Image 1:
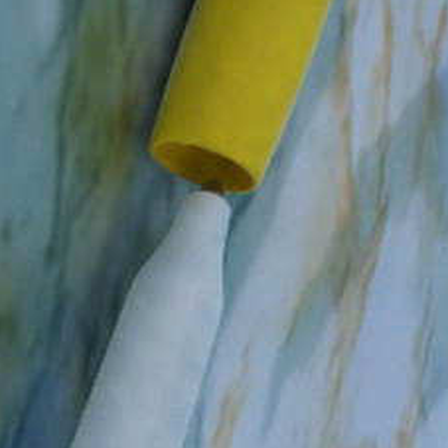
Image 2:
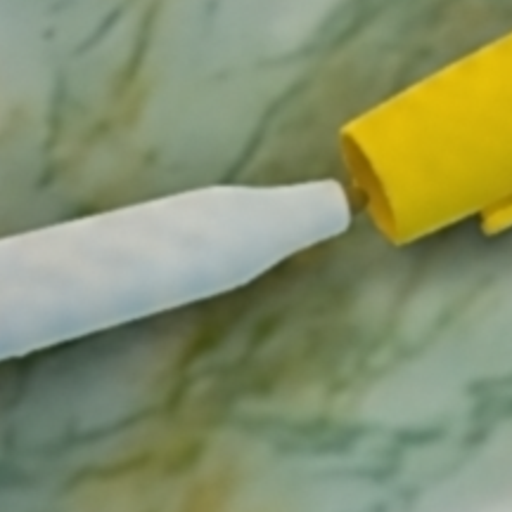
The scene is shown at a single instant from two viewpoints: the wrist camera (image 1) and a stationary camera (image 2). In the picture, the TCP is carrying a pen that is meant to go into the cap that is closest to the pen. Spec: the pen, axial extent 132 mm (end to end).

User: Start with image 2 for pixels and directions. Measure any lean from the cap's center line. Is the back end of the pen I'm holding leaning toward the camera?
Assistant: Yes.
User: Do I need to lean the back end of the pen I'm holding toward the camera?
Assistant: No.
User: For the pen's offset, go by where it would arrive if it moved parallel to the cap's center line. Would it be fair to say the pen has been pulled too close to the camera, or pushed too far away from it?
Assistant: pulled
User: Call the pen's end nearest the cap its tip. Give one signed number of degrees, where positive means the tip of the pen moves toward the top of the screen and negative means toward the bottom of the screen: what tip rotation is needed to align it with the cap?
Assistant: 11
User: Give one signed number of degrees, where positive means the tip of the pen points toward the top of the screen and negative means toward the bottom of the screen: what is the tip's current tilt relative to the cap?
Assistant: -11
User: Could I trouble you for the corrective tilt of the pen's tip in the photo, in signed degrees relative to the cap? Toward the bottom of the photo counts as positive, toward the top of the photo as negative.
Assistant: -11°
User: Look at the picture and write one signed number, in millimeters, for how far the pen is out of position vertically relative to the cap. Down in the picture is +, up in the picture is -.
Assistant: +0.6 mm
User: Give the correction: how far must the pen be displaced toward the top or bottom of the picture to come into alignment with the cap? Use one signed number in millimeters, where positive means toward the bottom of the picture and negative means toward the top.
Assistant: -0.6 mm
